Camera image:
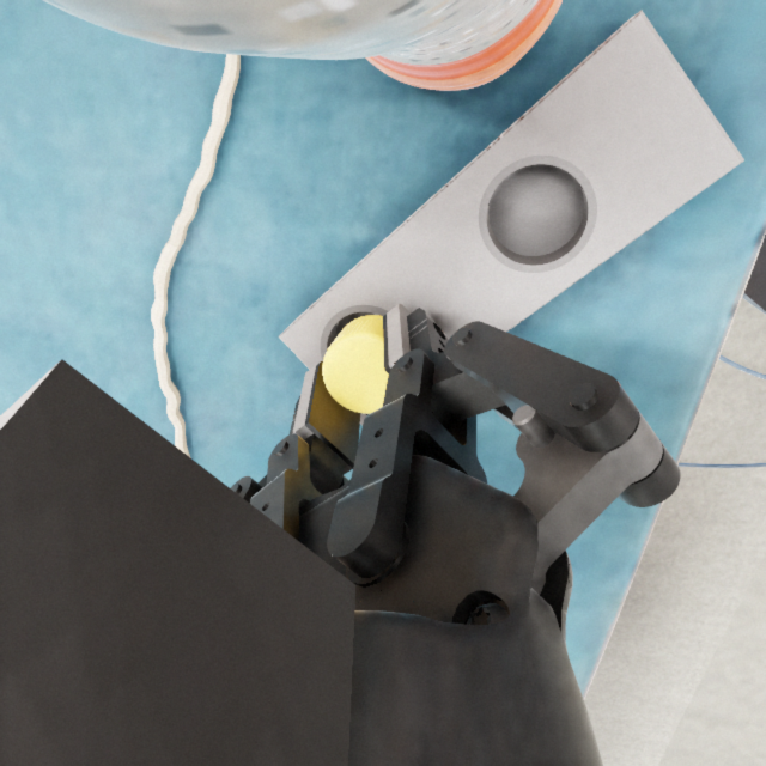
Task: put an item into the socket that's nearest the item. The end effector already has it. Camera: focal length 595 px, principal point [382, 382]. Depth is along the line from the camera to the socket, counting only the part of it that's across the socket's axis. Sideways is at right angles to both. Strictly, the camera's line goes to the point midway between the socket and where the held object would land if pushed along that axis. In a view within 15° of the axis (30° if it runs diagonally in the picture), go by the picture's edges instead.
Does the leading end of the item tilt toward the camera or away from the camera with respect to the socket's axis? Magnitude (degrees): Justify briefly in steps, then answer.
If it were straight, the item would be seen about 26° from end-on
It's seen about 21° from end-on
Its rear end leans 26 - 21 = 5° toward the camera, so its leading end points away from the camera
So: away, 5°

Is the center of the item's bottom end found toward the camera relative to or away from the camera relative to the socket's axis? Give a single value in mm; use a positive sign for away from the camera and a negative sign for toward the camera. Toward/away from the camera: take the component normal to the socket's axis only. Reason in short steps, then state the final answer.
Leading end at [375, 355], socket at [367, 352]
Gap along the axis ≈ 3.0 mm
Pushed straight in, it lands at [377, 352]
Its miss has a component of 5.1 px toward the camera
Scale that way ≈ 2.53 px/mm
Offset = 5.1 / 2.53 = 2.0 mm
So: -2.0

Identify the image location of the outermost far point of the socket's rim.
[349, 384]

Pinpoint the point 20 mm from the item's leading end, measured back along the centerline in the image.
[363, 374]

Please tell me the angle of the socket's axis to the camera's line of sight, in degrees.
26°

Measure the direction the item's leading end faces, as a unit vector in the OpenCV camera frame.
[0.17, -0.36, 0.92]

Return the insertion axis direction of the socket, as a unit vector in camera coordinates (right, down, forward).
[0.20, -0.42, 0.89]

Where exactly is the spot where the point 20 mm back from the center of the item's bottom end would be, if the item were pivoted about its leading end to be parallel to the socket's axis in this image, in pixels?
[362, 378]
